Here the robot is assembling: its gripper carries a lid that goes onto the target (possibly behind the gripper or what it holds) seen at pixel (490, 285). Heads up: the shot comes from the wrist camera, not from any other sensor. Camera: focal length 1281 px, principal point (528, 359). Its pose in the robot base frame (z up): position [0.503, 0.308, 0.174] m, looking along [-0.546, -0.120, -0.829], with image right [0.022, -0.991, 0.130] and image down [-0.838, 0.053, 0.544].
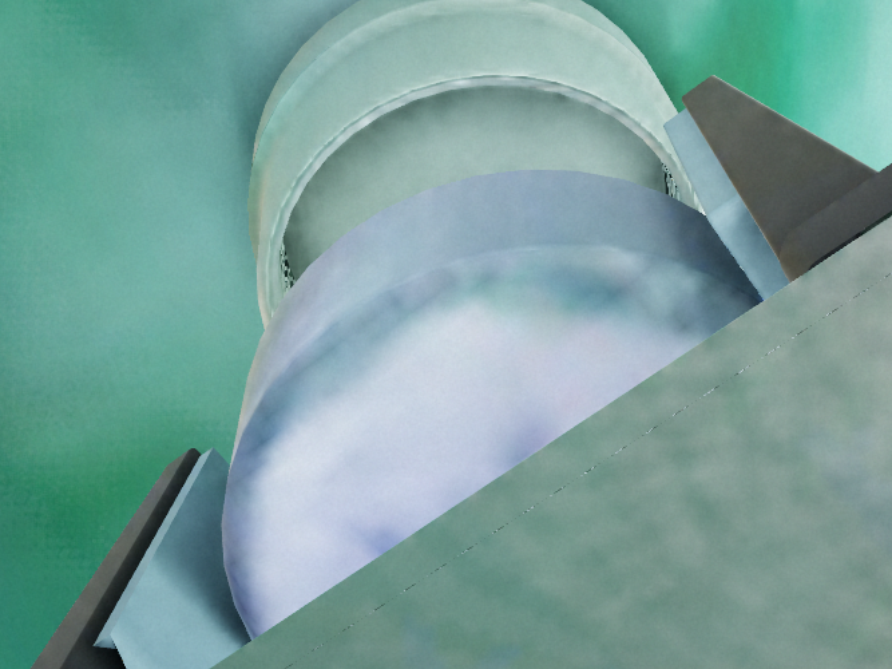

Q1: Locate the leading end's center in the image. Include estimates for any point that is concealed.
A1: (531, 437)
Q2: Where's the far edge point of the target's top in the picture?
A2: (529, 462)
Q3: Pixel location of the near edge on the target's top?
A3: (442, 68)
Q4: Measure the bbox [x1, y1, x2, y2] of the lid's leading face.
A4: [243, 169, 809, 652]
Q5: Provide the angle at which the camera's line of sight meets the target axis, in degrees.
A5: 30
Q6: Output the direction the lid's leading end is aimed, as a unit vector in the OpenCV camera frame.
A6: [-0.09, -0.49, 0.87]
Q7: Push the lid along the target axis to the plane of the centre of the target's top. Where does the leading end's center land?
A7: (501, 303)
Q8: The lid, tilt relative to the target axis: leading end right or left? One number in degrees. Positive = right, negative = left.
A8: 1
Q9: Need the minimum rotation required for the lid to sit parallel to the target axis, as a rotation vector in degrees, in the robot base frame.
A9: [2, -4, 0]
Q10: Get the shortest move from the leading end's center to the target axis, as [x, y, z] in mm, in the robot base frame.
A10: [2.8, 1.5, 0.0]
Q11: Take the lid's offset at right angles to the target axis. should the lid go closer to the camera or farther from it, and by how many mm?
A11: closer to the camera, 3 mm
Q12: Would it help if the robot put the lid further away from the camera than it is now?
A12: No
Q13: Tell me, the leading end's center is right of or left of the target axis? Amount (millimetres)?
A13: 1 mm right
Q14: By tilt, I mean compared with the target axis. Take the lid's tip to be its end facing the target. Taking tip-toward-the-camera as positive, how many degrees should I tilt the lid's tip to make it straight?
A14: 4 degrees
